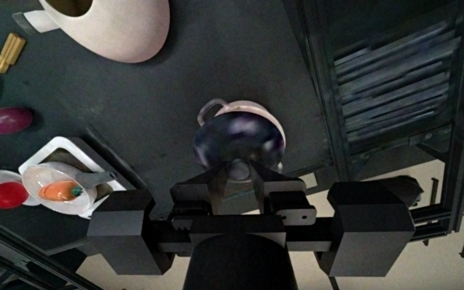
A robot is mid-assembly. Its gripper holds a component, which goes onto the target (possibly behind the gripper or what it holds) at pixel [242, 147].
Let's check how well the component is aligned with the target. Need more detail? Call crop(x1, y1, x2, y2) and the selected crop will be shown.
crop(180, 60, 340, 220)
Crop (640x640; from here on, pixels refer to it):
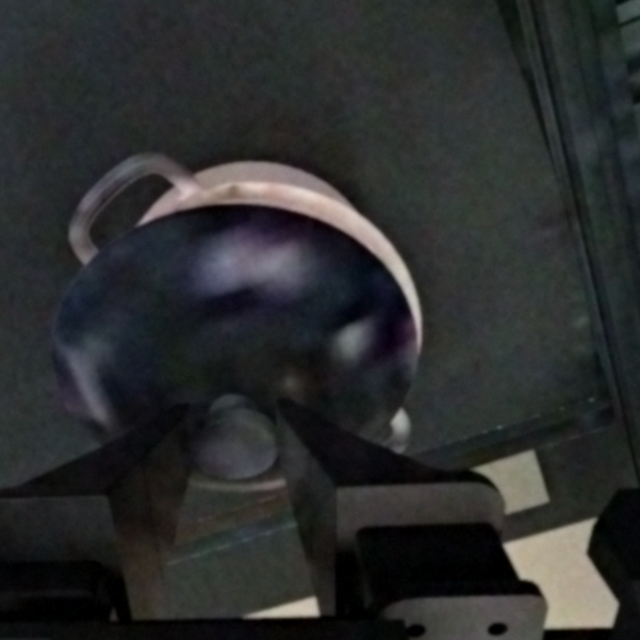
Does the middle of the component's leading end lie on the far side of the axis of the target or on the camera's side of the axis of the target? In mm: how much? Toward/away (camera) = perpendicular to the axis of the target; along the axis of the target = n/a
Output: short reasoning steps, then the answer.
Leading end at (233, 368), target at (251, 349)
Gap along the axis ≈ 11.8 mm
Pushed straight on, it lands at (233, 351)
Its miss has a component of 2.1 px away from the camera
Scale that way ≈ 2.64 px/mm
Offset = 2.1 / 2.64 = 0.8 mm
Answer: Far side, 0.8 mm
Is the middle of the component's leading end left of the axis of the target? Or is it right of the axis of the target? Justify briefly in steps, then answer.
Leading end at (233, 368), target at (251, 349)
Gap along the axis ≈ 11.8 mm
Pushed straight on, it lands at (233, 351)
Its miss has a component of 17.5 px left
Scale that way ≈ 2.99 px/mm
Offset = 17.5 / 2.99 = 5.9 mm
Answer: Left
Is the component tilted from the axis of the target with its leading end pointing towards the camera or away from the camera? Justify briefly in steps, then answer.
If it were straight, the component would be seen about 30° from end-on
It's seen about 40° from end-on
Its tail end leans 40 - 30 = 10° away from the camera, so its leading end points towards the camera
Answer: Towards
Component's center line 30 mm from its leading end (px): (234, 437)
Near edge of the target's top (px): (253, 181)
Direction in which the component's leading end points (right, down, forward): [0.02, -0.61, 0.80]
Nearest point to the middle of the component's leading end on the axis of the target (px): (251, 366)
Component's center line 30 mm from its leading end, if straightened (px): (231, 422)
